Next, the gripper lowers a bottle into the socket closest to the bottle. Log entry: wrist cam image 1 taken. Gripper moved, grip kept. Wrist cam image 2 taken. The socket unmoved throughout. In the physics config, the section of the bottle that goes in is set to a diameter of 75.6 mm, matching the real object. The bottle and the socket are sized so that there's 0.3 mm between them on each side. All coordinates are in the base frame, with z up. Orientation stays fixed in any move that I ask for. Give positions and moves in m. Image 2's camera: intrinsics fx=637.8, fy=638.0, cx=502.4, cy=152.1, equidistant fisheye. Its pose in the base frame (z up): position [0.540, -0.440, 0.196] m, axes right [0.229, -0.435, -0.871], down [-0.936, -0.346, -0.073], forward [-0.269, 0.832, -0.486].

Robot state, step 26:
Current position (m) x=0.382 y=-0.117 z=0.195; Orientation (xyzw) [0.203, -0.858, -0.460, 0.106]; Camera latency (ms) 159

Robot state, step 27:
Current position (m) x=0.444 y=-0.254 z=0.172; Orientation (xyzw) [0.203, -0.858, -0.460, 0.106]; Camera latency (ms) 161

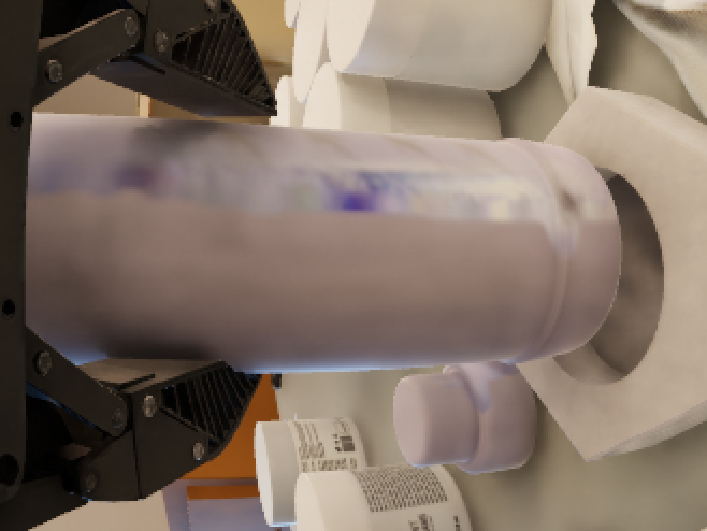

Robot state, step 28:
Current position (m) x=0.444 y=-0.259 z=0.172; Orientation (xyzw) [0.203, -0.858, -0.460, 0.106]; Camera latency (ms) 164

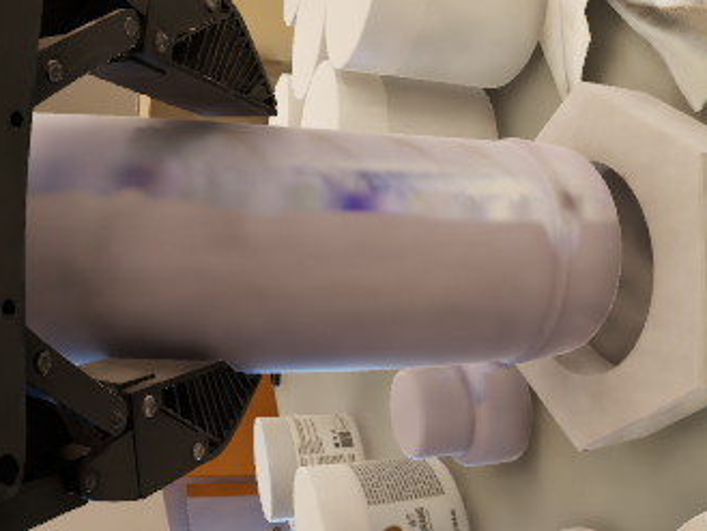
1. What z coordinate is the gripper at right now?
0.172 m
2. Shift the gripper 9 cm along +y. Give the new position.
x=0.444 y=-0.169 z=0.172
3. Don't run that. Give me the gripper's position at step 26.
x=0.382 y=-0.117 z=0.195
